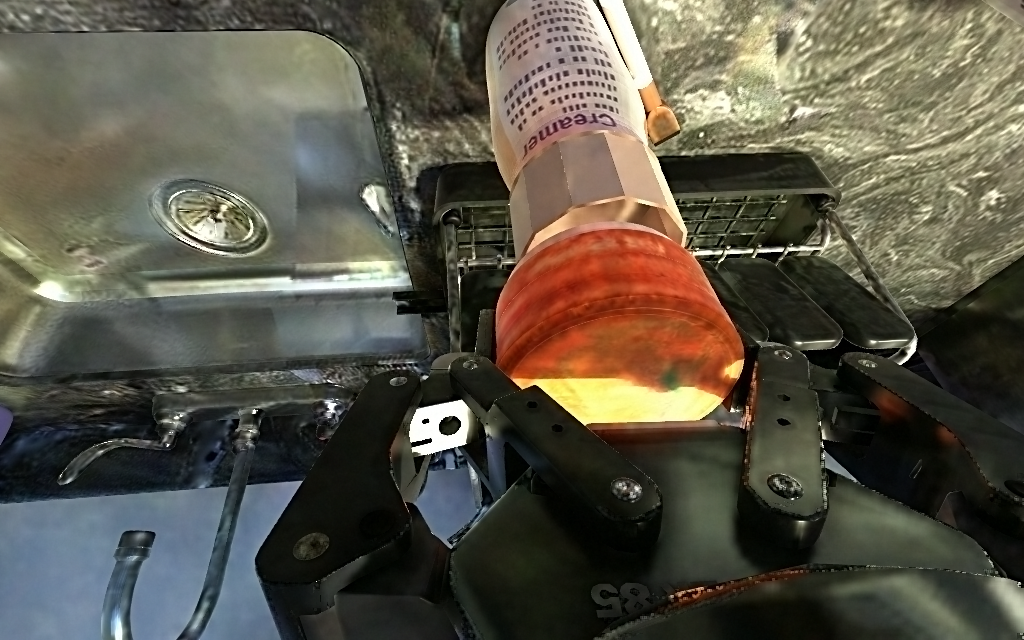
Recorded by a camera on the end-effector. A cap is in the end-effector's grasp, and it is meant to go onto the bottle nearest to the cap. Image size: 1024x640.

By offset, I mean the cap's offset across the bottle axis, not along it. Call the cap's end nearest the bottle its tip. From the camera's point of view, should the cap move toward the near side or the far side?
Toward the far side.
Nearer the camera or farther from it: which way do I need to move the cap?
Farther from it.
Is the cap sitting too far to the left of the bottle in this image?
Yes
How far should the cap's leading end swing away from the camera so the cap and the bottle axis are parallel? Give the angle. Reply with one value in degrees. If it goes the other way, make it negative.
-11
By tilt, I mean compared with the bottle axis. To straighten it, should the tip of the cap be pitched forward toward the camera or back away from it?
The tip should be pitched forward toward the camera.
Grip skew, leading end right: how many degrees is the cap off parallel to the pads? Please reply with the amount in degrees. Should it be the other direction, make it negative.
0
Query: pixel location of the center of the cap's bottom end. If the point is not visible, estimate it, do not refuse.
[595, 301]
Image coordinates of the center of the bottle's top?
[600, 262]
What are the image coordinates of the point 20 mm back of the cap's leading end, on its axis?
[605, 344]
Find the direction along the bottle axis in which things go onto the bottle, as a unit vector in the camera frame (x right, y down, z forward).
[-0.08, -0.83, 0.55]
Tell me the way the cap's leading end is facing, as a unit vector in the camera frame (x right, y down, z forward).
[-0.02, -0.72, 0.69]
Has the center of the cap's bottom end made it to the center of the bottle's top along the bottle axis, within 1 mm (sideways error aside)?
No
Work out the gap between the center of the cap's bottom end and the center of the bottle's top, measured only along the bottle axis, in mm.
19.9
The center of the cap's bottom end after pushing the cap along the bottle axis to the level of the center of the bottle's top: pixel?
[585, 258]
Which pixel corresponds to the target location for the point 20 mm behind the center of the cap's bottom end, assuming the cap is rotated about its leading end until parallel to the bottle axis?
[607, 350]
